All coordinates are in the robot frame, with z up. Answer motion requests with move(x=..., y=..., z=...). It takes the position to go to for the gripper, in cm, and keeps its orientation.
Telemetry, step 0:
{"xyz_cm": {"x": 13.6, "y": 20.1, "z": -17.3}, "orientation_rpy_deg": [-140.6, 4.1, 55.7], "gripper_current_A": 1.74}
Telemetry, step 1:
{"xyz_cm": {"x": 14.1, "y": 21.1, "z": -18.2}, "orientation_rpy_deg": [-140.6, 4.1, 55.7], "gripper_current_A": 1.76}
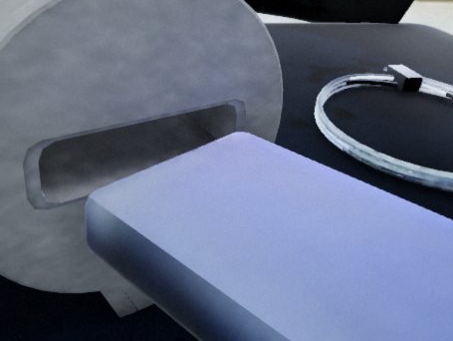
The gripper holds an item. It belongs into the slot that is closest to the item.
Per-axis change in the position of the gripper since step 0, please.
{"x": 0.5, "y": 1.0, "z": -0.9}
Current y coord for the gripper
21.1 cm
